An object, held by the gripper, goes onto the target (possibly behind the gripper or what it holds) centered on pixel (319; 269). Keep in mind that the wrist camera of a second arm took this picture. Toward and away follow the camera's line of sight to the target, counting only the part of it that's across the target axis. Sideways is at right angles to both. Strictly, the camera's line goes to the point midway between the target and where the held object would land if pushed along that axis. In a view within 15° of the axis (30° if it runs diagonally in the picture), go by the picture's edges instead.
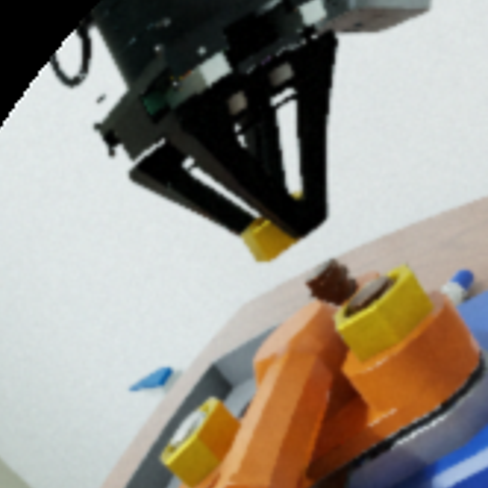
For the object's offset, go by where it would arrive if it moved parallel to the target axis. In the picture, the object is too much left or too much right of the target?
Too much left
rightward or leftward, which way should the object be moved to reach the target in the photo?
rightward
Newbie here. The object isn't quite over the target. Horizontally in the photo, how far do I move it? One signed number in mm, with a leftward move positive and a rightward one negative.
-3.1 mm
